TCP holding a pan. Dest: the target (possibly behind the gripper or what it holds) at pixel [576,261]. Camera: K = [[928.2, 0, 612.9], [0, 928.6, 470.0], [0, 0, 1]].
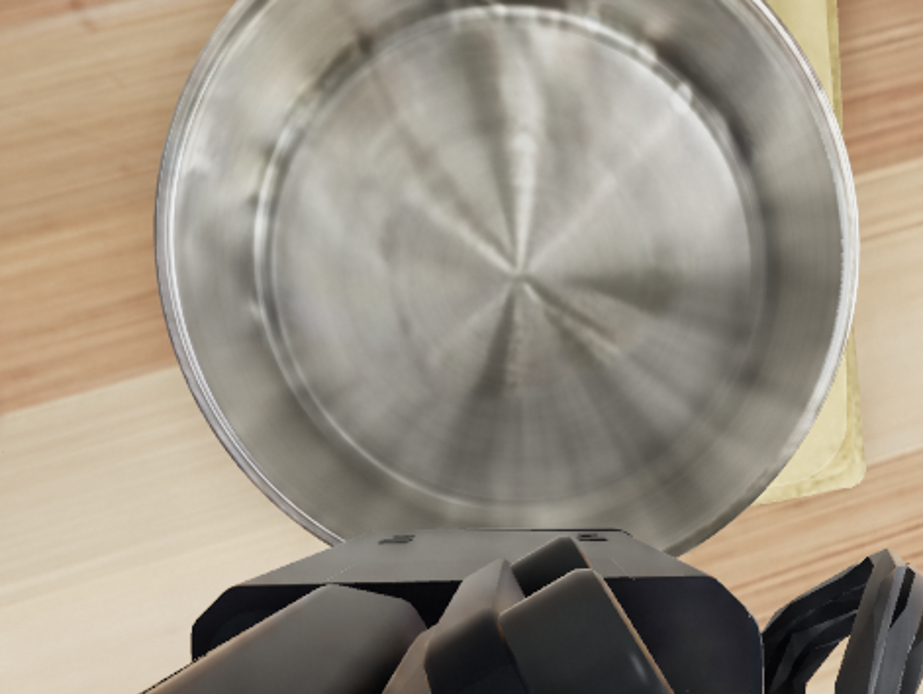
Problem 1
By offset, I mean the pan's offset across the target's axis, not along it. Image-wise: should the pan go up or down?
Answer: Up
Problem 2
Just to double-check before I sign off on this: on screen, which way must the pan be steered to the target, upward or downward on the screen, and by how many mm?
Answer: Upward, 1.8 mm
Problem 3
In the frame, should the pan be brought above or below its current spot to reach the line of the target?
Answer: Above
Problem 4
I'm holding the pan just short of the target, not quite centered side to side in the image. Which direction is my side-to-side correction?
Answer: Rightward.
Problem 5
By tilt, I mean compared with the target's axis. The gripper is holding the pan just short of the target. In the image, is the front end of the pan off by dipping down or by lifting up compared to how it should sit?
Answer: down
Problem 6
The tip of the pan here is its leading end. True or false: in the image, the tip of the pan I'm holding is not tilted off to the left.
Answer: True
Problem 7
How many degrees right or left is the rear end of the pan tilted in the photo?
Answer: 6° left.
